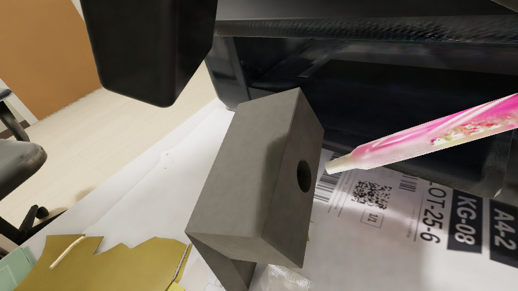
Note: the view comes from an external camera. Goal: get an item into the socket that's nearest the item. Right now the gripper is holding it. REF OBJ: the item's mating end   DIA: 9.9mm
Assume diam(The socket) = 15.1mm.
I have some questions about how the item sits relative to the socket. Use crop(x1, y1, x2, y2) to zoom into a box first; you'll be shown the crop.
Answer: crop(270, 100, 410, 240)
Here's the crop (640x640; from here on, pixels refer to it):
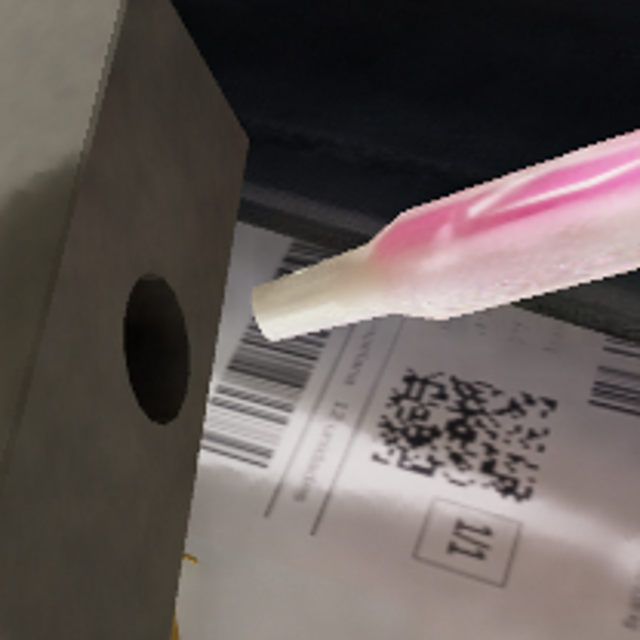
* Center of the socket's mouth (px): (158, 348)
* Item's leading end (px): (265, 313)
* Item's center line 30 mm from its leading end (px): (606, 208)
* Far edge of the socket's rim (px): (189, 345)
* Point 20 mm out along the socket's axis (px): (357, 334)
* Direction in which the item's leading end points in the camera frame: [-0.76, 0.33, 0.56]
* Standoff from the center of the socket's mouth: 12.7 mm
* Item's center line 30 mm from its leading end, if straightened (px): (628, 283)
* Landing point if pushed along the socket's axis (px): (142, 323)
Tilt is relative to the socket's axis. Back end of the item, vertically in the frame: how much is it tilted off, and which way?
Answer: 12°, up
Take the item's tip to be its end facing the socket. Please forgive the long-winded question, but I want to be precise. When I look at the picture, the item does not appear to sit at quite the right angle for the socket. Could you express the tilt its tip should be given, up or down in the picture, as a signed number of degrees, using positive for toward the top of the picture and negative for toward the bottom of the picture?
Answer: +12°
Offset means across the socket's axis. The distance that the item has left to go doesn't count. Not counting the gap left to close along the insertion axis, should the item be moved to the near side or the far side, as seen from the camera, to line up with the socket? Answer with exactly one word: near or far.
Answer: far
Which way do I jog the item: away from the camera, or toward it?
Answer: away
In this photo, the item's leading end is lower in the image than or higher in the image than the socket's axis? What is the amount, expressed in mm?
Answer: Higher, 2.6 mm
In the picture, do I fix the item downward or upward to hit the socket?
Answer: Fix it downward in the picture.
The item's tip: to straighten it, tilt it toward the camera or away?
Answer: Toward, by 3°.
